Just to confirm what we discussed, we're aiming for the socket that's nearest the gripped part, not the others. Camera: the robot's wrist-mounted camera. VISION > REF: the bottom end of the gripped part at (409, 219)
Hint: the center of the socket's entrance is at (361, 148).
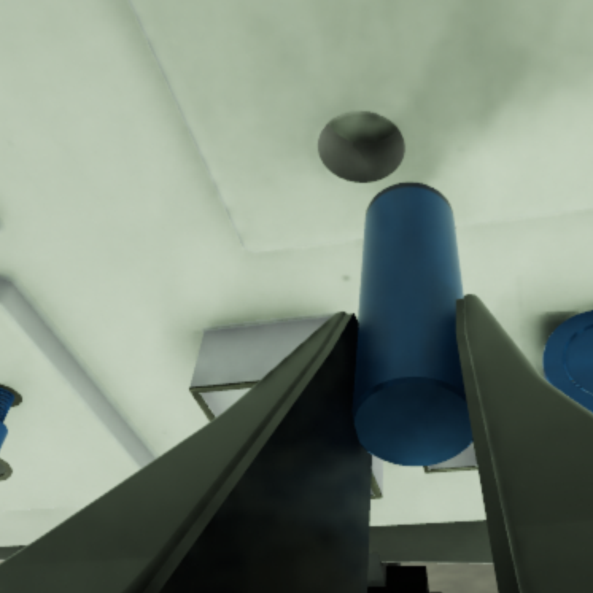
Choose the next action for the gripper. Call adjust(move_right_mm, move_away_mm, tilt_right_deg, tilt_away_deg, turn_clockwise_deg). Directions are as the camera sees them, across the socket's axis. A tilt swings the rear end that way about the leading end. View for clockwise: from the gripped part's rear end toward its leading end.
adjust(-9.5, -3.8, 0, 10, 0)
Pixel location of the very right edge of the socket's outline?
(404, 150)
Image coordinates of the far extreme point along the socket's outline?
(361, 182)
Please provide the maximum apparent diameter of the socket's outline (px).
86 px
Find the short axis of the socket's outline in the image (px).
70 px
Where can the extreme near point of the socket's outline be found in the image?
(361, 111)
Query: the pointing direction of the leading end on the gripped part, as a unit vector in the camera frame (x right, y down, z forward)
[0.05, -0.56, 0.82]
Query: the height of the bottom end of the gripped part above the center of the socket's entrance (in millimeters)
16.0 mm
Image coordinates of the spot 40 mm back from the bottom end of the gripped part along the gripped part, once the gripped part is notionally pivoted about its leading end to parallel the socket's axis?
(410, 406)
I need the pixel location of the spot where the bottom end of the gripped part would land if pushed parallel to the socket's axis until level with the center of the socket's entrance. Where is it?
(409, 166)
